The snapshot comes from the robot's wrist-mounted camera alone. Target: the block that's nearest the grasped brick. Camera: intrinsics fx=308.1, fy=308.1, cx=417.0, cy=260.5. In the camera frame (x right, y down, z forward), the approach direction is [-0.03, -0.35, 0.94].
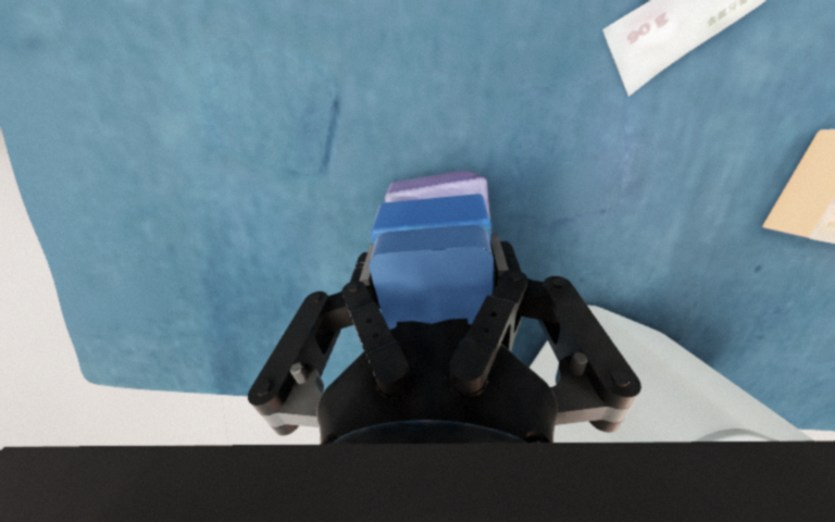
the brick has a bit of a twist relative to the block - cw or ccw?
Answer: cw
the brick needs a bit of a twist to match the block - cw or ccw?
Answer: ccw
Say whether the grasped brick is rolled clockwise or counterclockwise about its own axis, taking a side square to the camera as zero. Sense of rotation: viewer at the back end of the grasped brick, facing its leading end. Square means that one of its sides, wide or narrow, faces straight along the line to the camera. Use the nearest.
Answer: Counterclockwise
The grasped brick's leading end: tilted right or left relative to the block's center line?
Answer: Right
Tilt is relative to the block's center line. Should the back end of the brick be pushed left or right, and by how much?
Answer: Right, 9°
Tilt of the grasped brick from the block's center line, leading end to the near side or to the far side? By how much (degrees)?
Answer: Near side, 14°
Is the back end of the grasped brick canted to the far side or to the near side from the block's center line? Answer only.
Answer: Far side
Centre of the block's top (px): (442, 236)
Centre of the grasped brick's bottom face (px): (434, 242)
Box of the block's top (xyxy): [385, 178, 494, 287]
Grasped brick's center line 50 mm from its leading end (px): (434, 294)
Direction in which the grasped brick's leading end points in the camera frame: [0.05, -0.59, 0.80]
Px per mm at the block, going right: 1.4
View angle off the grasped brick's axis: 33°
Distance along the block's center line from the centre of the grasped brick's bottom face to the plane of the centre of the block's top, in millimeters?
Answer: Hard to tell from this far: about 10 to 33 mm. A closer look would help.
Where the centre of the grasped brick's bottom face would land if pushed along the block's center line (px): (433, 236)
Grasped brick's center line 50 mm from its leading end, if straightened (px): (443, 271)
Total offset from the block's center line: 6.5 mm
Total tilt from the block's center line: 17°
